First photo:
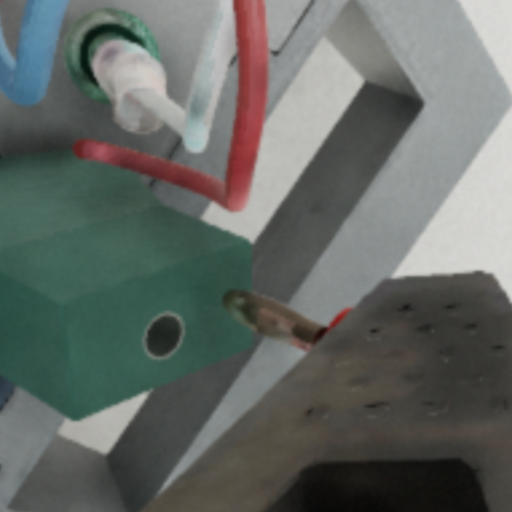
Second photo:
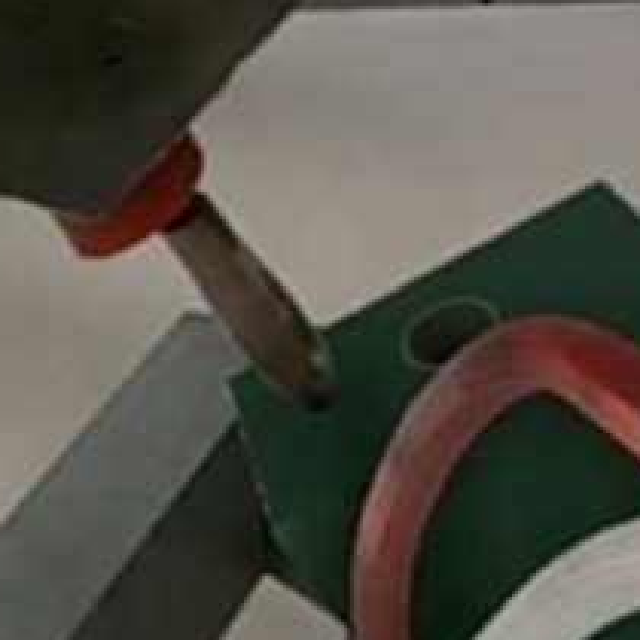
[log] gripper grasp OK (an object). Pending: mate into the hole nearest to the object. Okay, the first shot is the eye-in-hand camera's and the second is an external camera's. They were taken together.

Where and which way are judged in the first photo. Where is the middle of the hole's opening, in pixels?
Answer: (163, 336)
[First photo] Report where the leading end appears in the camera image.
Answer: (229, 299)
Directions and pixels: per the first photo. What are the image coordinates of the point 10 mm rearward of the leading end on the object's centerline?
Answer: (290, 328)
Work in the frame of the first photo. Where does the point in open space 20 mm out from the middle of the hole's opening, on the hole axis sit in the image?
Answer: (290, 401)
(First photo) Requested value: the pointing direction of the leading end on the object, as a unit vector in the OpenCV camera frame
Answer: [-0.76, -0.37, 0.54]
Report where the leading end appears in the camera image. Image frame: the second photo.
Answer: (320, 397)
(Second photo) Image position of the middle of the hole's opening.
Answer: (449, 333)
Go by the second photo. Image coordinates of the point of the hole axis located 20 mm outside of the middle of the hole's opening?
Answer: (268, 69)
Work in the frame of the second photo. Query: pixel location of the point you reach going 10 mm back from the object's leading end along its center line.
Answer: (229, 270)
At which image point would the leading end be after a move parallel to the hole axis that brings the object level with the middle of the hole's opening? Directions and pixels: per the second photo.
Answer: (341, 426)
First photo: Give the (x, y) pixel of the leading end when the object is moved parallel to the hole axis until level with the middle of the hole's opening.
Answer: (215, 293)
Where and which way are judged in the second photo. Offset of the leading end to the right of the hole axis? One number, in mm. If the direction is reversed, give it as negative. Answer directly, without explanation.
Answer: -7.9
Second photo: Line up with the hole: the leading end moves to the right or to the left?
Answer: right
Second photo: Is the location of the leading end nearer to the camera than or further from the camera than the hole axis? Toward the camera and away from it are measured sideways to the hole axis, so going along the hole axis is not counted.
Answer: nearer
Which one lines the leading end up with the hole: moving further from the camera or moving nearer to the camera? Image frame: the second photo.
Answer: further
